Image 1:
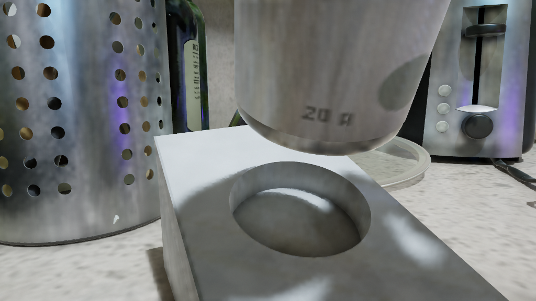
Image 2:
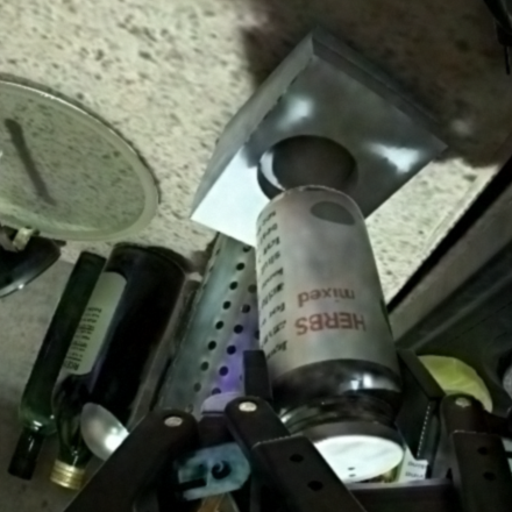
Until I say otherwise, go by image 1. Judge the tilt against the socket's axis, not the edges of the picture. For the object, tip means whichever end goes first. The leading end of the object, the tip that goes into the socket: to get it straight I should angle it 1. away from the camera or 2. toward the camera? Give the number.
2
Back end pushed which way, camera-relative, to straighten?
Away from the camera.
